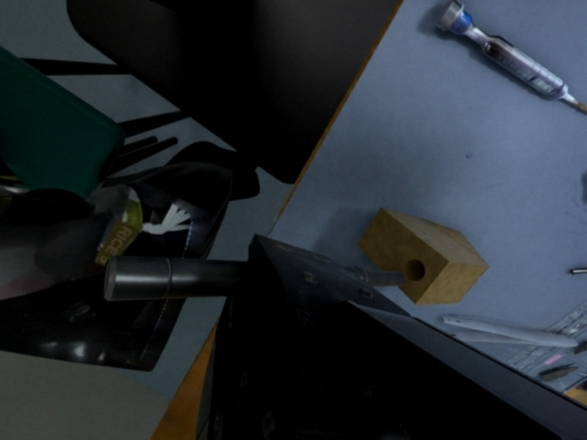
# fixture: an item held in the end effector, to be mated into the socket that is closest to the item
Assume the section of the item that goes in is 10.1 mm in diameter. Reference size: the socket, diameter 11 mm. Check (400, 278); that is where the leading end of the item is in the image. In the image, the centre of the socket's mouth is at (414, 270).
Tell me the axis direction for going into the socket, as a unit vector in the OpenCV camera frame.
[0.79, 0.14, 0.60]

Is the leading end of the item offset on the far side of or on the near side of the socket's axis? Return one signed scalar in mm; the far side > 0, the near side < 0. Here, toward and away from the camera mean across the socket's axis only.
-0.7

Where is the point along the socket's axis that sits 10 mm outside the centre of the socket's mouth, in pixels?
(403, 269)

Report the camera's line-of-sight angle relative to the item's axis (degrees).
31.8

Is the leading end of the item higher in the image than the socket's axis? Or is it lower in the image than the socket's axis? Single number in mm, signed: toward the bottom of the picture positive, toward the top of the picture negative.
4.6

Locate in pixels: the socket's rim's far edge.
(404, 269)

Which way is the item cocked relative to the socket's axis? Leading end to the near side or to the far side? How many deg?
1.1° to the far side

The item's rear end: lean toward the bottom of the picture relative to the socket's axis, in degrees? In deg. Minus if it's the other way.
1.3

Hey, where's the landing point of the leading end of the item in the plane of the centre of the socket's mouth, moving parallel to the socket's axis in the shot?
(415, 279)

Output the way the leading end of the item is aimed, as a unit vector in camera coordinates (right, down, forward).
[0.78, 0.12, 0.62]

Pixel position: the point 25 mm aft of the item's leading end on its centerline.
(366, 278)
